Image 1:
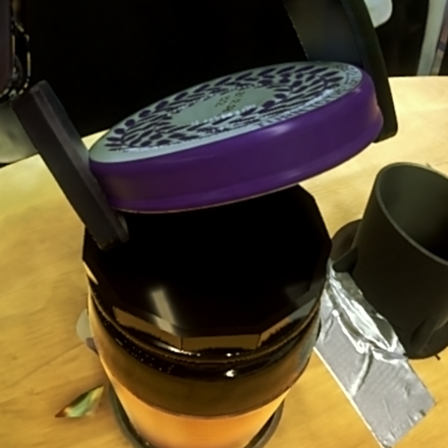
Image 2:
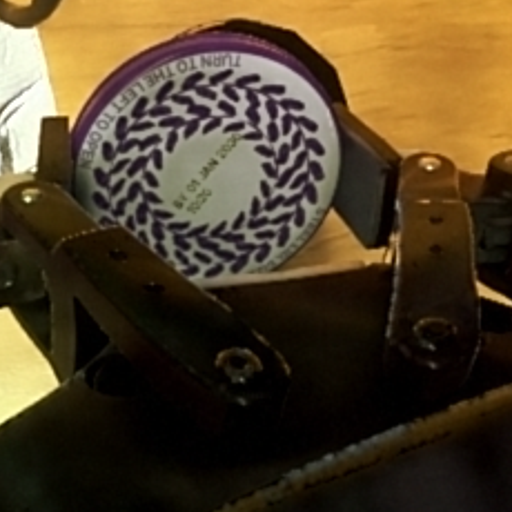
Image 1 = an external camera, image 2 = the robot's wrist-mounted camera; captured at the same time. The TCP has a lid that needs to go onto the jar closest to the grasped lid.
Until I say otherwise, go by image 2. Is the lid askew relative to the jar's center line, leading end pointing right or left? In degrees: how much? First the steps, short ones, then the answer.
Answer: Leading end at (204, 165)
10 mm back along its center line: (212, 183)
If it were straight, that would be at (204, 167)
The difference has a component of 8.0 px right
At about 4.47 px/mm, that's 8.0 / 4.47 = 1.8 mm
Its rear end leans asin(1.8 / 10) = 10° that way, so its leading end points left
Answer: 10° left

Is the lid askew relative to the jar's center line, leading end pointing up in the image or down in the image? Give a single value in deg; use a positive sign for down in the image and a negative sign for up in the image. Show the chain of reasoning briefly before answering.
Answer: Leading end at (204, 165)
10 mm back along its center line: (212, 183)
If it were straight, that would be at (204, 167)
The difference has a component of 17.5 px down in the image
At about 4.38 px/mm, that's 17.5 / 4.38 = 4.0 mm
Its rear end leans asin(4.0 / 10) = 24° that way, so its leading end points up in the image
Answer: -24

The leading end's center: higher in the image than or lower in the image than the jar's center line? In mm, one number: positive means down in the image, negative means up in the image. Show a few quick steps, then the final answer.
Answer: Leading end at (204, 165), jar at (242, 130)
Gap along the axis ≈ 15.9 mm
Pushed straight on, it lands at (203, 163)
Its miss has a component of 31.6 px down in the image
Scale that way ≈ 3.76 px/mm
Offset = 31.6 / 3.76 = 8.4 mm
Answer: 8.4
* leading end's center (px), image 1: (234, 137)
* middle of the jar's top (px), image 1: (206, 222)
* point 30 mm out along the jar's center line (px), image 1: (203, 109)
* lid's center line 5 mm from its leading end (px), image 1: (226, 116)
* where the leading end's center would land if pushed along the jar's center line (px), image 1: (232, 189)
